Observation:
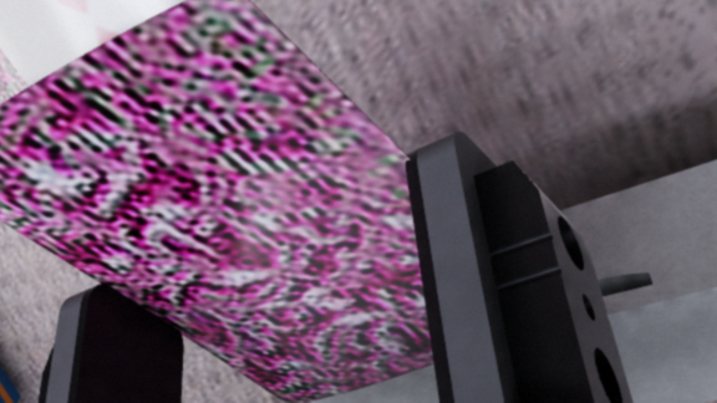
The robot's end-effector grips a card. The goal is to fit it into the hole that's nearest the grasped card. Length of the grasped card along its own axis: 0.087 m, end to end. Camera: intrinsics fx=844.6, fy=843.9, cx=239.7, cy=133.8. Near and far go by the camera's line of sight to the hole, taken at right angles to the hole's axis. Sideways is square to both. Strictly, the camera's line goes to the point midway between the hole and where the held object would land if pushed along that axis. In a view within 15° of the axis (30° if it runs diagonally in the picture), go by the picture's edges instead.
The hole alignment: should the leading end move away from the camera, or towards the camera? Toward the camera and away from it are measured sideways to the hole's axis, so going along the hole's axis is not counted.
Away
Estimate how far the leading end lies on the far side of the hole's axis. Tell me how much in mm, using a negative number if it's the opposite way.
-5
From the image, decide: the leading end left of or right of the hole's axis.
Left
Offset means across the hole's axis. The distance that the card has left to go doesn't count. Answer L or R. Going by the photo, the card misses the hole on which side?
L
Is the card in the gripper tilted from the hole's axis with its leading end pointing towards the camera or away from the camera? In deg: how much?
0.5° away
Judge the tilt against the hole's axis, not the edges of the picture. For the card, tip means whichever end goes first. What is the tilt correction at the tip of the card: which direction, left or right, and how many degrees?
Left, 3.3°
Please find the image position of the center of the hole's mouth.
[484, 316]
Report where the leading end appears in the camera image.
[419, 368]
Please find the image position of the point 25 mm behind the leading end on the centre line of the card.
[340, 307]
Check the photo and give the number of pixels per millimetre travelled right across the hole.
5.4
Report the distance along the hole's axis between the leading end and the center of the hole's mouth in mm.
10 mm
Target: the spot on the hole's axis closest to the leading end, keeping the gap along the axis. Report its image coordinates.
[461, 291]
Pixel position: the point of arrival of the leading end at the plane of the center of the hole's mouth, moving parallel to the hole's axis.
[445, 391]
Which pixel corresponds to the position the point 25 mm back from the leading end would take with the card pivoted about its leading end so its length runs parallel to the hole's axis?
[345, 300]
